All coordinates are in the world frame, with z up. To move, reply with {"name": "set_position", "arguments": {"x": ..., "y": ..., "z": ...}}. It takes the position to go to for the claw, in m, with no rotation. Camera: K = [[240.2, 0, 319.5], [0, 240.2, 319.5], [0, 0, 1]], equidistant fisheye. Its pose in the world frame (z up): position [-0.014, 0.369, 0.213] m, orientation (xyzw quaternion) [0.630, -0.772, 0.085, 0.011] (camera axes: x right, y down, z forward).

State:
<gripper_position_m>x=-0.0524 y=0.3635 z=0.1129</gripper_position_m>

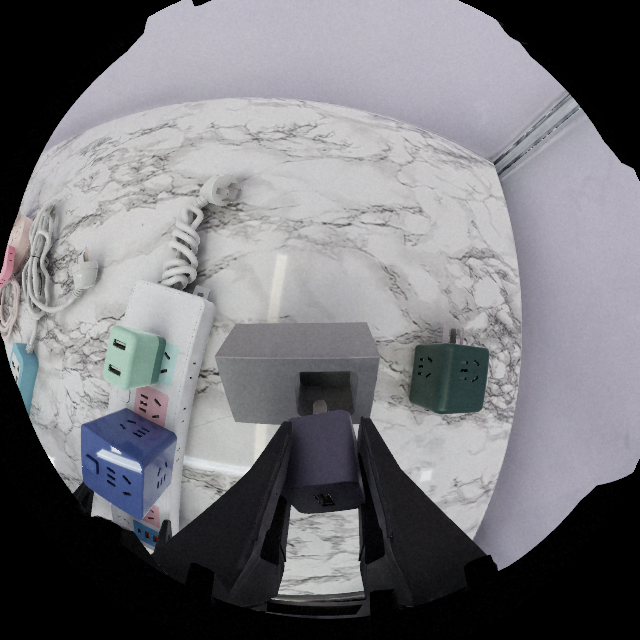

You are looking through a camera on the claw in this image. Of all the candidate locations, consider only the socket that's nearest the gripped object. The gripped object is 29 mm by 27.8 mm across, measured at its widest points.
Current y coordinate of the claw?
0.3635
